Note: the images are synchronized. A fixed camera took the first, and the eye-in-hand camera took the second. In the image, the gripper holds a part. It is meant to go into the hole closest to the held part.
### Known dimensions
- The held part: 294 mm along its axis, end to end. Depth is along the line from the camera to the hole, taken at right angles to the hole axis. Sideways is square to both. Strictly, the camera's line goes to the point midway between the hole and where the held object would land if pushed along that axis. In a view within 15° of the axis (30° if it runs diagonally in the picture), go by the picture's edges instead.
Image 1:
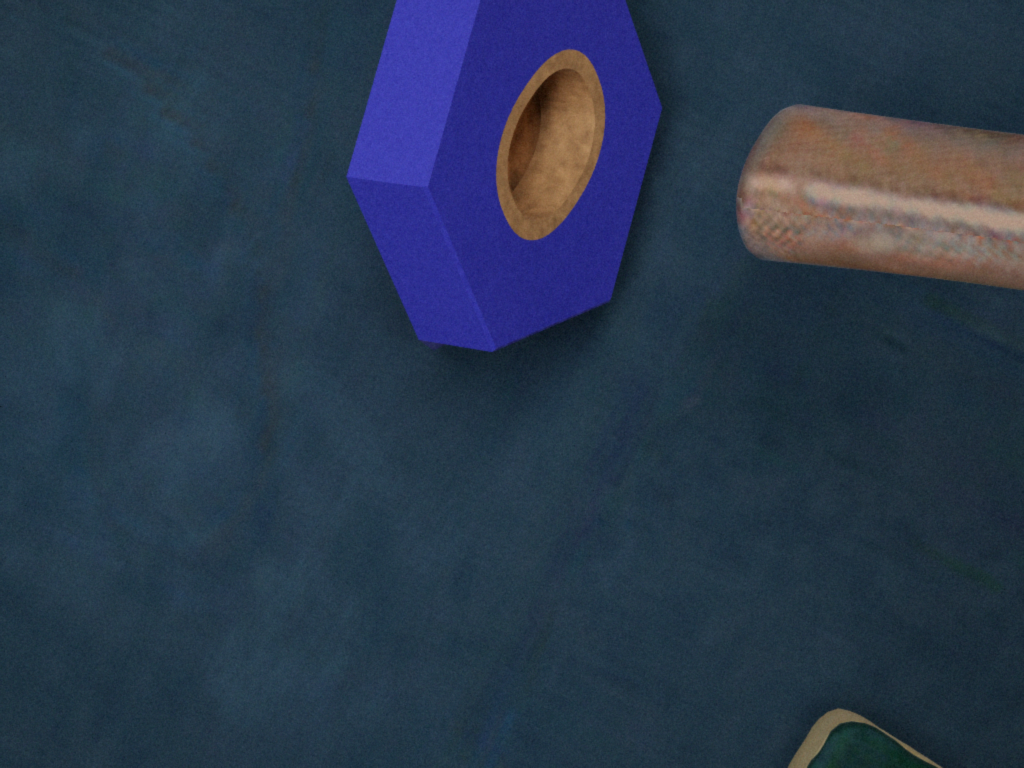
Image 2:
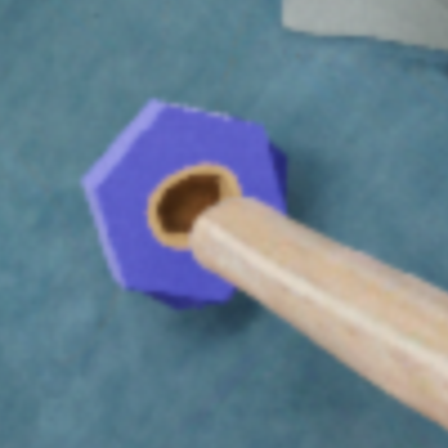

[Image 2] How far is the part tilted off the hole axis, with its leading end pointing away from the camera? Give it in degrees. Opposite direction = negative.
0
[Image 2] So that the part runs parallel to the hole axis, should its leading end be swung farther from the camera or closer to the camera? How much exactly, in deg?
0 degrees
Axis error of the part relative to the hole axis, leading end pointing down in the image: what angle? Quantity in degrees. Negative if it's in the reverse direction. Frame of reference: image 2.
-1
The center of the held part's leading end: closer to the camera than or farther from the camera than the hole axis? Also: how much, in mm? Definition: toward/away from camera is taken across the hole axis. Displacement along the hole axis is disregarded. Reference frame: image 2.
6.0 mm closer
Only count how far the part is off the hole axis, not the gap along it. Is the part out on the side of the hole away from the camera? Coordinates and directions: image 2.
No
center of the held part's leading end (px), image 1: (771, 180)
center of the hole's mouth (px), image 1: (552, 144)
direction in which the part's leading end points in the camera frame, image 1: [-0.83, -0.15, 0.54]
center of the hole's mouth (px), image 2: (195, 206)
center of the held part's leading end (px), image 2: (228, 232)
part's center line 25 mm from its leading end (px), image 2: (260, 251)
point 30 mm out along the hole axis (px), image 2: (227, 224)
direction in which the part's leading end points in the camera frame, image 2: [-0.47, -0.14, 0.87]
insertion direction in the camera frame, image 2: [-0.48, -0.13, 0.87]
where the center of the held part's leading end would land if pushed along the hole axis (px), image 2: (178, 203)
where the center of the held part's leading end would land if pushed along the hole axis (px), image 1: (531, 152)
